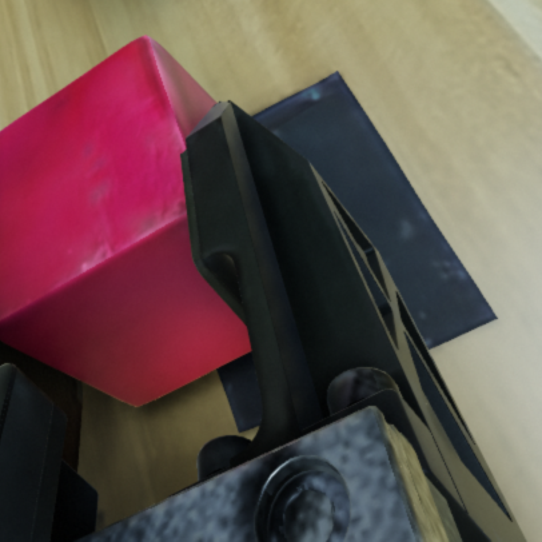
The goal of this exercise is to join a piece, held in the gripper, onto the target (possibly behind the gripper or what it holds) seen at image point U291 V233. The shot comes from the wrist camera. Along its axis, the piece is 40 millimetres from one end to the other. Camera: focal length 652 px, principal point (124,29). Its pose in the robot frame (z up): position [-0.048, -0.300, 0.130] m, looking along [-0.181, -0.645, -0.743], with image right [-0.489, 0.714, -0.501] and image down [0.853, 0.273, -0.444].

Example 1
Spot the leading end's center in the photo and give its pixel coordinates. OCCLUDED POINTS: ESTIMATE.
(202,265)
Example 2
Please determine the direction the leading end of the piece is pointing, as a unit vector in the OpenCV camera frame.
[0.58, 0.60, 0.54]
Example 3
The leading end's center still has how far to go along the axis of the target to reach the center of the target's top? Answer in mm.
8.2 mm
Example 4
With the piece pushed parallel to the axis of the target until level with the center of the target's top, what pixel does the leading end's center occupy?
(219,272)
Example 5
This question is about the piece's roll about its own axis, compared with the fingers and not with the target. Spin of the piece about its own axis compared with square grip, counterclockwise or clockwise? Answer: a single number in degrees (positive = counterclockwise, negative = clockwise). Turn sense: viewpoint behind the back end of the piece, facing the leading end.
0
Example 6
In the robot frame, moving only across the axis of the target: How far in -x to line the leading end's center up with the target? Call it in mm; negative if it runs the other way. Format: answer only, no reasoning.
+13.7
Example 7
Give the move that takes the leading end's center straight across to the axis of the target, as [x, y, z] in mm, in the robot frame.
[-13.7, 9.8, 0.0]
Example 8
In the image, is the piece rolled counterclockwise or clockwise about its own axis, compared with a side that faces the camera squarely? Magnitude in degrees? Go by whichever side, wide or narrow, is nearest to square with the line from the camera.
clockwise, 31 degrees
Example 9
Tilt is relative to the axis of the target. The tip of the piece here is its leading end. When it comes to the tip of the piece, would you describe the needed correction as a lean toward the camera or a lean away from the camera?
Away
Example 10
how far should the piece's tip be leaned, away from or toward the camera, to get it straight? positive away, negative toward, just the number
+13°
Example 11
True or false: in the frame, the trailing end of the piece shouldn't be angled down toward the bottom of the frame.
False
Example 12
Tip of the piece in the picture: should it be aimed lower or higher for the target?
higher
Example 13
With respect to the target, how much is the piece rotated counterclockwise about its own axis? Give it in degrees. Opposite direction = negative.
+1
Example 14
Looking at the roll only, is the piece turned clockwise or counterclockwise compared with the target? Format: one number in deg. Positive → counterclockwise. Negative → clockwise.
+1
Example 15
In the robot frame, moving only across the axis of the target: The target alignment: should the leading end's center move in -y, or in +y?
+y
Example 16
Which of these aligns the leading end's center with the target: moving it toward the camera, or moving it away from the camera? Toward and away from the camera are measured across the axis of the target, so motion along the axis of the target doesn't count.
toward
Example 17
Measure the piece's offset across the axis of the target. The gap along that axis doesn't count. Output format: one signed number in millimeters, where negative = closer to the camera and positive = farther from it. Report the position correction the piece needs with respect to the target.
-10.2
